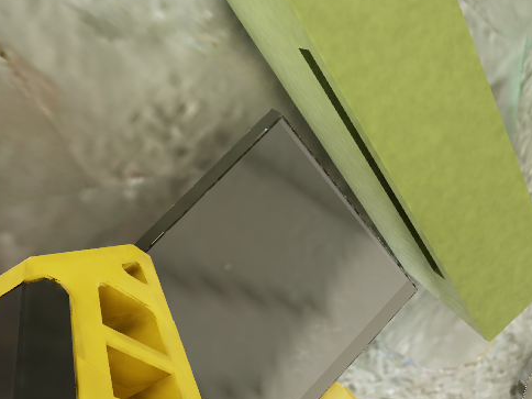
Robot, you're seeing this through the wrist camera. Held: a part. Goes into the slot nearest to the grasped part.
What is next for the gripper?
Swing the part's back end 6 degrees up in the image, pivoting on its leading end. Turn it 9 degrees counterclockwise, as seen from its back end. Shift the part 2.9 mm up in the image and 2.7 mm closer to the camera. Then slide it straight in.

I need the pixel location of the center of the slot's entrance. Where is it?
x=383, y=182

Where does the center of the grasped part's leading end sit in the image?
x=360, y=217

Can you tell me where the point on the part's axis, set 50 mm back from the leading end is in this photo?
x=223, y=361

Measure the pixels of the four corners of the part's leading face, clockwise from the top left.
x=272, y=108, x=283, y=114, x=418, y=289, x=407, y=280

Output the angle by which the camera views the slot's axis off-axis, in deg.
76 degrees

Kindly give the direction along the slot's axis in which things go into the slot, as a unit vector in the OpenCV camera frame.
[0.77, -0.63, 0.11]

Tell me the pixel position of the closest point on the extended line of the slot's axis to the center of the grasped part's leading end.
x=353, y=207

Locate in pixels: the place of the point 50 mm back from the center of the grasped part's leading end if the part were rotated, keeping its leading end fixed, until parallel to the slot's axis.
x=209, y=345

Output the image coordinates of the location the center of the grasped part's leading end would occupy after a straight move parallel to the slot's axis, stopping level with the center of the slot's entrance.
x=389, y=192
